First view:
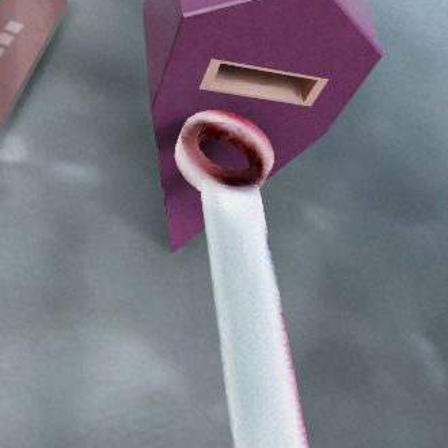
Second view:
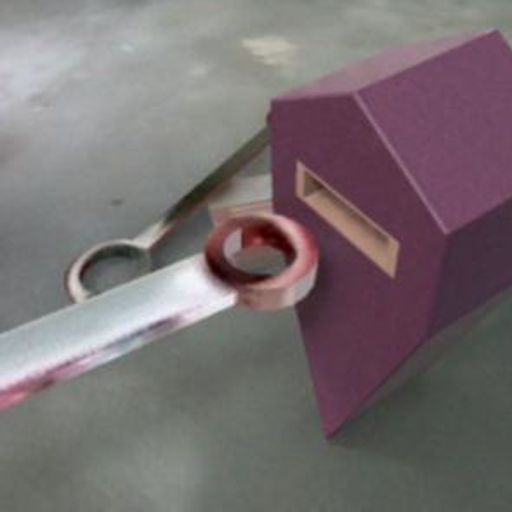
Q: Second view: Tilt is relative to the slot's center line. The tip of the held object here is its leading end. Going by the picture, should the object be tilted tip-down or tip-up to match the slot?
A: tip-up
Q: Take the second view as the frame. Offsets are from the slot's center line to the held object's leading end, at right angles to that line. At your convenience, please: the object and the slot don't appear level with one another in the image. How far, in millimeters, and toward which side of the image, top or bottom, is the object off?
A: Toward the bottom, 0.6 mm
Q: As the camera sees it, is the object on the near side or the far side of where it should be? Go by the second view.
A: the far side
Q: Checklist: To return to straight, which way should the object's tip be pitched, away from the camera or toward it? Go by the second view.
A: The tip should be pitched 3° toward the camera.
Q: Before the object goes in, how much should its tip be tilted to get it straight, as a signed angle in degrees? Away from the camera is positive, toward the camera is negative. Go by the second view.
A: -3°
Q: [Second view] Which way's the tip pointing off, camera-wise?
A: Away from the camera.
